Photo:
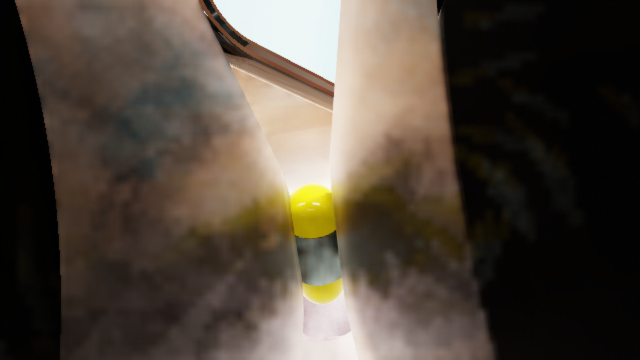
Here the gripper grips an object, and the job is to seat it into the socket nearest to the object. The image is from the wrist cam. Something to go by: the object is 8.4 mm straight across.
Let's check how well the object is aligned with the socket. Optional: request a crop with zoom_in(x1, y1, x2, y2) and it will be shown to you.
zoom_in(210, 120, 450, 360)
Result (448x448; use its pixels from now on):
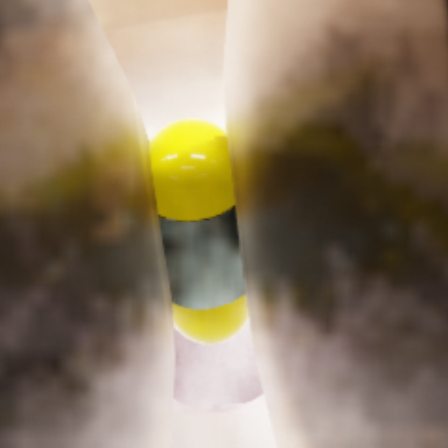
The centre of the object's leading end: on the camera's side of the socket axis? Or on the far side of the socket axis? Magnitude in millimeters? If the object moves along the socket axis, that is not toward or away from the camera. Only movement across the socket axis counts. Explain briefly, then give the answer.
Leading end at (214, 332), socket at (219, 356)
Gap along the axis ≈ 6.1 mm
Pushed straight in, it lands at (220, 382)
Its miss has a component of 25.3 px towards the camera
Scale that way ≈ 7.59 px/mm
Offset = 25.3 / 7.59 = 3.3 mm
=> Camera's side, 3.3 mm
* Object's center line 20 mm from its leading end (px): (188, 144)
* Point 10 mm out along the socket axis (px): (209, 275)
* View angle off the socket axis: 47°
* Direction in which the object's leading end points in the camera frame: [0.11, 0.86, 0.49]
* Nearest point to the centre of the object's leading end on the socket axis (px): (213, 307)
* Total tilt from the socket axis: 1°
